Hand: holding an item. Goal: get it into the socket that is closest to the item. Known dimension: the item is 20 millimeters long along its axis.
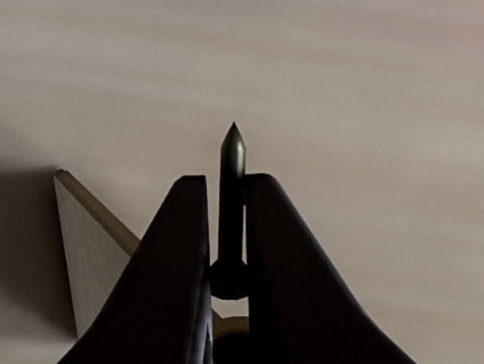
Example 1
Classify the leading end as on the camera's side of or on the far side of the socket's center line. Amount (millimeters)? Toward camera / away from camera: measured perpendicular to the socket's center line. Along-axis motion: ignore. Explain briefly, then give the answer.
Leading end at (229, 284), socket at (237, 349)
Gap along the axis ≈ 10.0 mm
Pushed straight in, it lands at (236, 359)
Its miss has a component of 10.0 px towards the camera
Scale that way ≈ 5.67 px/mm
Offset = 10.0 / 5.67 = 1.8 mm
Final answer: Camera's side, 1.8 mm

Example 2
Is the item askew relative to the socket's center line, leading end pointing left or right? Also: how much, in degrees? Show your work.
Leading end at (229, 284)
20 mm back along its center line: (234, 121)
If it were straight, that would be at (212, 120)
The difference has a component of 21.4 px right
At about 9.45 px/mm, that's 21.4 / 9.45 = 2.3 mm
Its rear end leans asin(2.3 / 20) = 7° that way, so its leading end points left
Final answer: Left, 7 degrees

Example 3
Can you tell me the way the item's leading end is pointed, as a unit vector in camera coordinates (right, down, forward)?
[-0.01, 0.95, 0.30]

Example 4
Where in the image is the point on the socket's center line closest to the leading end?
(229, 275)

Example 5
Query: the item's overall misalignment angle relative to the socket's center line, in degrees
7 degrees
